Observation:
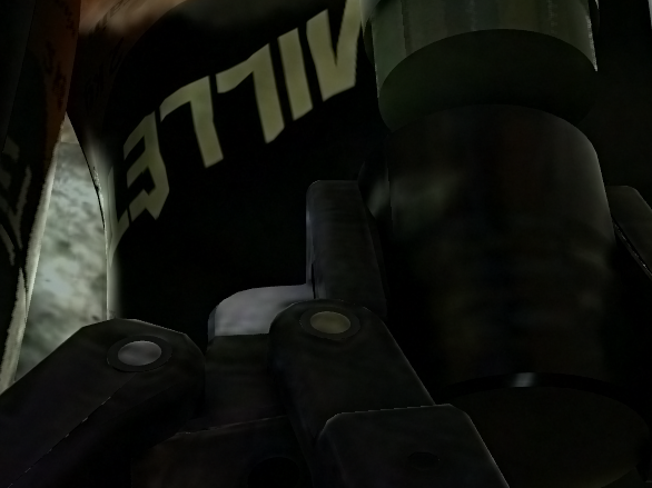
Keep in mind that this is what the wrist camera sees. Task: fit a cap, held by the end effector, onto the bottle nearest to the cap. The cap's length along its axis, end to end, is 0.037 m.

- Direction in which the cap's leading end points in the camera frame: [0.01, -0.76, 0.65]
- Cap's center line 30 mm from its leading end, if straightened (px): (498,403)

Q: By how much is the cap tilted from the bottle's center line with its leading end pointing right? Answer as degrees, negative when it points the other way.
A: -2

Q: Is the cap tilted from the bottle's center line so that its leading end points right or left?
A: Left
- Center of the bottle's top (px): (487,98)
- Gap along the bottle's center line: 7.5 mm

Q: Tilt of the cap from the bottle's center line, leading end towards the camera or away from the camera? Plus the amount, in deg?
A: Away, 5 deg

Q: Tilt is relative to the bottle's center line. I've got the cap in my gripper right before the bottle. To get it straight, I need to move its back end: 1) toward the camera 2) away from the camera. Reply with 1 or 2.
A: 2
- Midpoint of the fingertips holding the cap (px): (466,248)
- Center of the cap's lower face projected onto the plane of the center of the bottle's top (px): (471,136)
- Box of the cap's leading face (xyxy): [356, 104, 599, 252]
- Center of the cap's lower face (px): (476,183)
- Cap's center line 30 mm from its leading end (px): (505,391)

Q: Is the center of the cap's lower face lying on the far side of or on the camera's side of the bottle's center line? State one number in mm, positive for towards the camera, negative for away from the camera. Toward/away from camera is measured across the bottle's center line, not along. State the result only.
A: -8.1

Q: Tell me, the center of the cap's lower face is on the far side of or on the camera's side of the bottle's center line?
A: Far side
